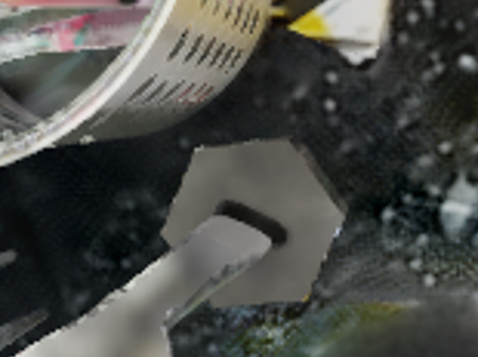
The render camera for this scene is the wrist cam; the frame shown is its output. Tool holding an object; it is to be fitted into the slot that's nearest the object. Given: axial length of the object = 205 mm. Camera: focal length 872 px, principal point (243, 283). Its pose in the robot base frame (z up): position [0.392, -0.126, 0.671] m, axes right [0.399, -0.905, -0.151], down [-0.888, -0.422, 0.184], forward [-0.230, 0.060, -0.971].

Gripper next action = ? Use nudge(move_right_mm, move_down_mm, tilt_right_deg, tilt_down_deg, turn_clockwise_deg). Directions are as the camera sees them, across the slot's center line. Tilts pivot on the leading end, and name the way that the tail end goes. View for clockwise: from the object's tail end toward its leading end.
nudge(-1.3, 1.4, 0, -1, 0)
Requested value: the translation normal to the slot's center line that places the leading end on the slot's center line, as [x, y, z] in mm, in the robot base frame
[-1.7, 0.6, 0.0]
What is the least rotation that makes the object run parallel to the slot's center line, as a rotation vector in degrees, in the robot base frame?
[0, 1, 0]
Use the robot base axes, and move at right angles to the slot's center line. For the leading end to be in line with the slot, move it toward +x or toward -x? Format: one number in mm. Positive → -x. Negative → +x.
+1.7
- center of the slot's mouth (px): (250, 225)
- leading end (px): (245, 228)
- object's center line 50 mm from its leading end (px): (211, 258)
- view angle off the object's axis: 11.9°
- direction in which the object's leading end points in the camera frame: [0.16, -0.20, 0.97]
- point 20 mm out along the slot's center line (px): (240, 234)
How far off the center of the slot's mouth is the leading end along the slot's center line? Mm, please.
Unclear when looking along the axis: about 0 to 26 mm. A side view would settle it.
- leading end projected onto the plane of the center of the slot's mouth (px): (254, 221)
